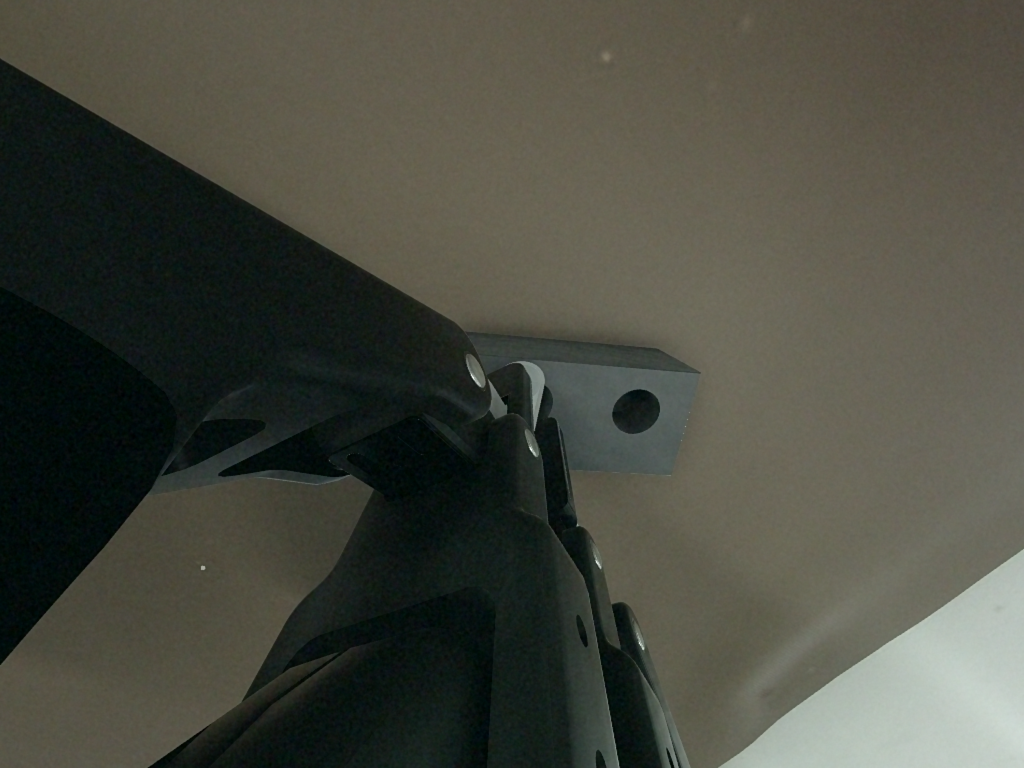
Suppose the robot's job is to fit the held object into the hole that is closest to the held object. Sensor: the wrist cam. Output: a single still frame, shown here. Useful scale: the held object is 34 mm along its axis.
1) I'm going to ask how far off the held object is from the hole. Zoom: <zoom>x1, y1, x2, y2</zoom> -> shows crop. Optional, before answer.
<zoom>430, 230, 620, 420</zoom>
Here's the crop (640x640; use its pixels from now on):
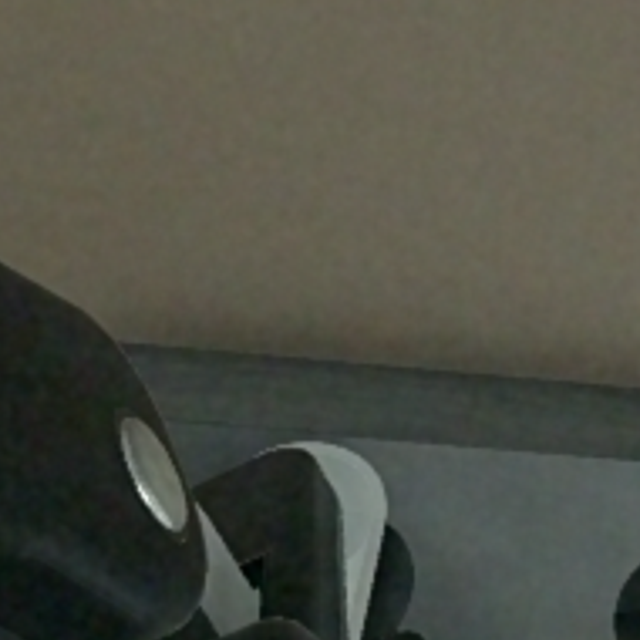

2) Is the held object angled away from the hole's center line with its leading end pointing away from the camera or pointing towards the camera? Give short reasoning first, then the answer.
Leading end at (309, 510)
10 mm back along its center line: (295, 560)
If it were straight, that would be at (319, 545)
The difference has a component of 10.2 px away from the camera
At about 9.94 px/mm, that's 10.2 / 9.94 = 1.0 mm
Its rear end leans asin(1.0 / 10) = 6° that way, so its leading end points towards the camera
So: Towards

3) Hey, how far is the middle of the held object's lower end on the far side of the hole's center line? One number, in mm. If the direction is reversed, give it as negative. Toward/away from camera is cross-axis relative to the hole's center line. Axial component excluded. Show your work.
Leading end at (309, 510), hole at (333, 587)
Gap along the axis ≈ 3.4 mm
Pushed straight in, it lands at (307, 499)
Its miss has a component of 91.8 px towards the camera
Scale that way ≈ 8.87 px/mm
Offset = 91.8 / 8.87 = 10.3 mm
So: -10.3

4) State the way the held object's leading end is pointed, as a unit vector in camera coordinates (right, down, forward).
[0.16, -0.48, 0.86]
